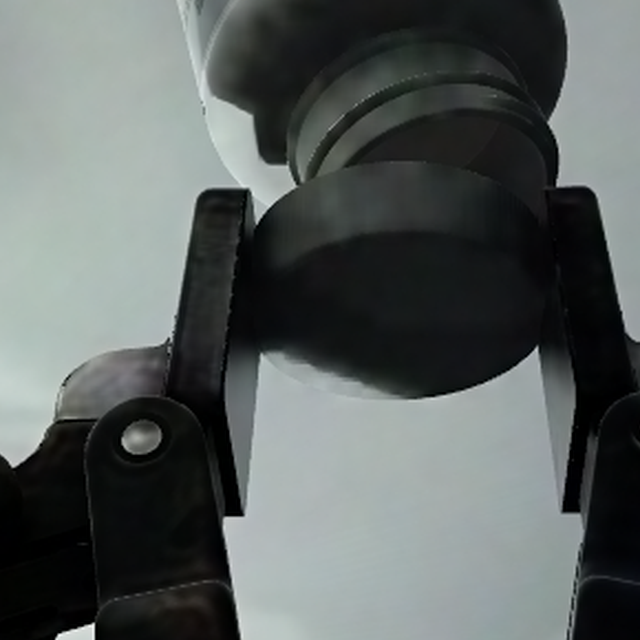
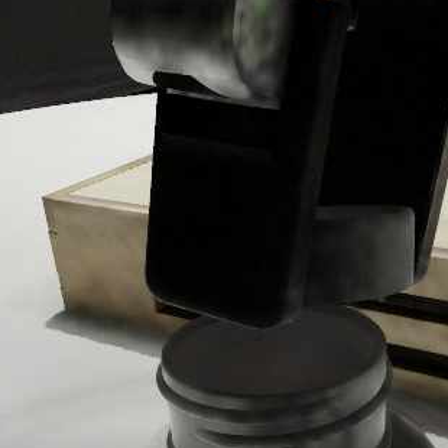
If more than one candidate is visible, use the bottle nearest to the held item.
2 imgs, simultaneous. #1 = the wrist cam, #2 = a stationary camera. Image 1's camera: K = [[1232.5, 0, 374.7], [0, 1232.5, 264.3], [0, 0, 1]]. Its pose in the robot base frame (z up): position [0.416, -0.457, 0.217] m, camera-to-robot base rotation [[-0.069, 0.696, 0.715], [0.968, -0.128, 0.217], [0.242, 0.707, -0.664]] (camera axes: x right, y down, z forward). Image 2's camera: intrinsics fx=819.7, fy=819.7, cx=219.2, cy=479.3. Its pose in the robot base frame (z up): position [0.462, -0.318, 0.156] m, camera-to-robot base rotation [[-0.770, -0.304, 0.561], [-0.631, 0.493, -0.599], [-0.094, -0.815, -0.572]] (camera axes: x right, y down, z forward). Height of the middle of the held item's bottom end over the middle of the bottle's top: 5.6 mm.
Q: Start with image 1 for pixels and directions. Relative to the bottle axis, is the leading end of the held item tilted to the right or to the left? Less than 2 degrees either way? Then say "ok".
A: Right
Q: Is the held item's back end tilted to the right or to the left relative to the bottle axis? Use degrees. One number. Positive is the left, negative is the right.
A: 14
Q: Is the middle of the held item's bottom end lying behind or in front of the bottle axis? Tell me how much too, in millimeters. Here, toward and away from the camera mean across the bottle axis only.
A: 0 mm
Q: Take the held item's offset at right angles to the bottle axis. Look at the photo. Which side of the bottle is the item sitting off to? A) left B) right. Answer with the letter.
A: A
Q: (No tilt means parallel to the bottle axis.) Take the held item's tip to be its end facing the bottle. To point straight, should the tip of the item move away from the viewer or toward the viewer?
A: away
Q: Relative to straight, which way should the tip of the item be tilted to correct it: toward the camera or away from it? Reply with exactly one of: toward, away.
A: away
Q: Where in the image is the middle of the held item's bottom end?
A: [396, 258]
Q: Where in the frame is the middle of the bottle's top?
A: [439, 207]
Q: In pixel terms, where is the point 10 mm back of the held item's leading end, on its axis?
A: [398, 318]
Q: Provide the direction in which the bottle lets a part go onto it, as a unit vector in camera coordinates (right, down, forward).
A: [-0.24, -0.71, 0.66]
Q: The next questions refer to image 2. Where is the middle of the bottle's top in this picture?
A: [272, 342]
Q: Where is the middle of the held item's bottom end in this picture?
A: [282, 287]
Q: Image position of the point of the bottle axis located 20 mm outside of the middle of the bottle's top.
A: [263, 213]
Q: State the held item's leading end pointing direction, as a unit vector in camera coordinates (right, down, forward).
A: [0.06, 0.93, 0.35]
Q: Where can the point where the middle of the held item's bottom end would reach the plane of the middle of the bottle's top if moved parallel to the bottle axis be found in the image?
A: [283, 320]
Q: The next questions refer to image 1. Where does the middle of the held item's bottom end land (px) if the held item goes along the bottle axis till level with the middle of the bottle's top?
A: [386, 229]
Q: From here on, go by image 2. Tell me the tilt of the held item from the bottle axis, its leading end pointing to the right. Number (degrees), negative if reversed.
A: -1
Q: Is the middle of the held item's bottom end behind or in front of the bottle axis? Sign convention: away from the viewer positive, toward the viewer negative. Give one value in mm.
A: 8
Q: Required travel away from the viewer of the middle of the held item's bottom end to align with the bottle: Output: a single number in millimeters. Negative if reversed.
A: -8
